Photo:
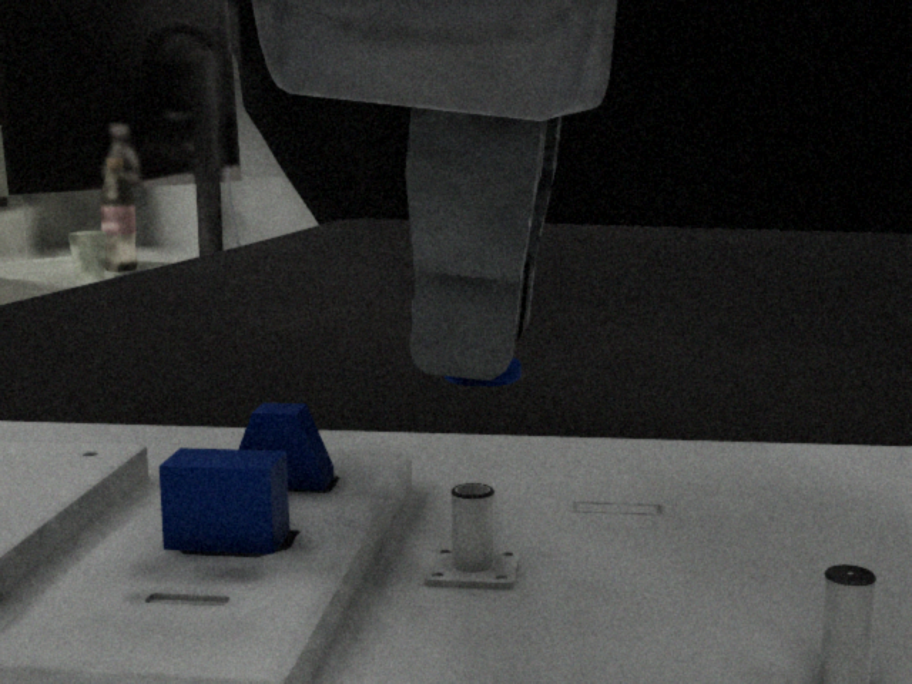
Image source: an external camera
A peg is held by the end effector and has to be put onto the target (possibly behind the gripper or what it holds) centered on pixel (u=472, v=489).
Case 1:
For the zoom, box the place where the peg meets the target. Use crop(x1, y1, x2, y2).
crop(400, 340, 590, 530)
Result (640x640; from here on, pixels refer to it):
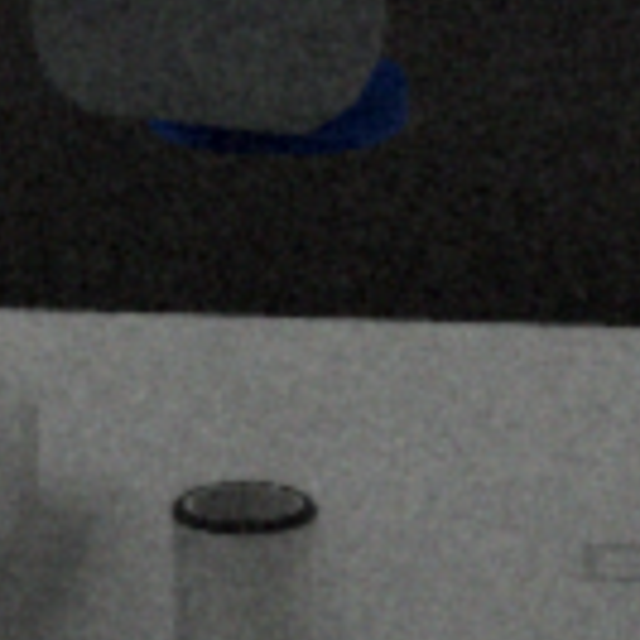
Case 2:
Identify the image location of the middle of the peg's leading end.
(276, 128)
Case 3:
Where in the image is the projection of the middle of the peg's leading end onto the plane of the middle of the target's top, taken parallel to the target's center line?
(276, 515)
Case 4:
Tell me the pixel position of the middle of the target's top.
(244, 502)
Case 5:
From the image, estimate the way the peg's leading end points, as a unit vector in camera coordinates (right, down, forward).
[0.00, 0.98, 0.19]
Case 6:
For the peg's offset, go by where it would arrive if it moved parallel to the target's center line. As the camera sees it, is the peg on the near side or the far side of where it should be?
the near side
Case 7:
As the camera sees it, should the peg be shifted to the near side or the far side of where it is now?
the far side
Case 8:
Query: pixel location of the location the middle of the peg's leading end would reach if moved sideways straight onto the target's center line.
(243, 119)
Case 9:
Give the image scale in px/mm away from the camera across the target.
5.4
